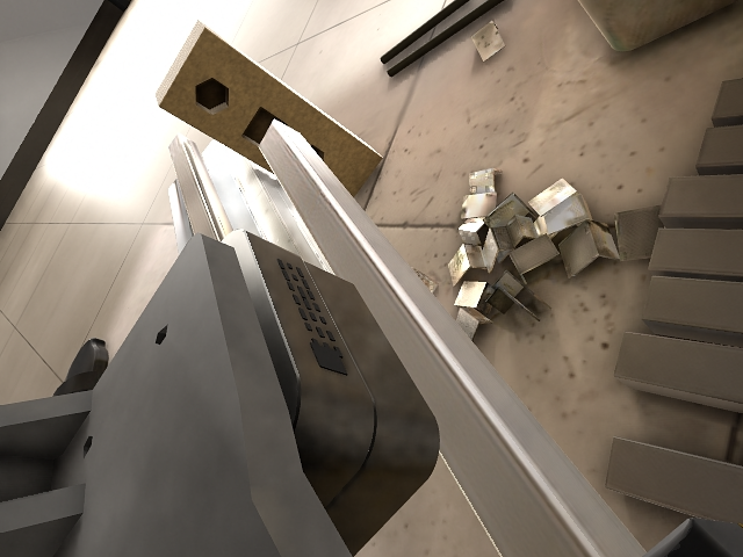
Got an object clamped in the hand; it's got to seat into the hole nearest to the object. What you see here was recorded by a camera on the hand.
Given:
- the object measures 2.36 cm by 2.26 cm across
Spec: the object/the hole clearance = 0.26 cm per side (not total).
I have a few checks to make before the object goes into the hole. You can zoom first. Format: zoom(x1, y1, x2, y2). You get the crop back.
zoom(200, 60, 340, 200)
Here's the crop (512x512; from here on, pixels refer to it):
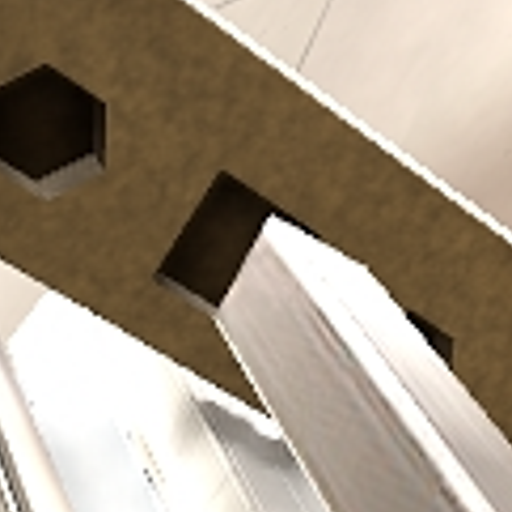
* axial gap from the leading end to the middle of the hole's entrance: 53.9 mm

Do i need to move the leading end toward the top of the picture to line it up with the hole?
no

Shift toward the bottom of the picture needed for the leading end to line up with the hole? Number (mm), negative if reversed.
+10.2

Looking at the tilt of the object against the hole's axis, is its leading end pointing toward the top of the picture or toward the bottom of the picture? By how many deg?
0 degrees

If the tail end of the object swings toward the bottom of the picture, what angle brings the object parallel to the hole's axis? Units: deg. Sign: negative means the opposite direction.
0
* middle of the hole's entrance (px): (238, 258)
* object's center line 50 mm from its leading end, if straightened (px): (363, 388)
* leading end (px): (291, 294)
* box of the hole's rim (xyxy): [150, 168, 323, 343]

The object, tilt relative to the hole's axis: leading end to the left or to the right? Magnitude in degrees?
right, 1 degree

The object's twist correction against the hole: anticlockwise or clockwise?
The twist correction is clockwise.

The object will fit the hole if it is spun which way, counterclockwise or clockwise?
clockwise
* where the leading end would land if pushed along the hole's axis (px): (228, 213)
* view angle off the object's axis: 23 degrees
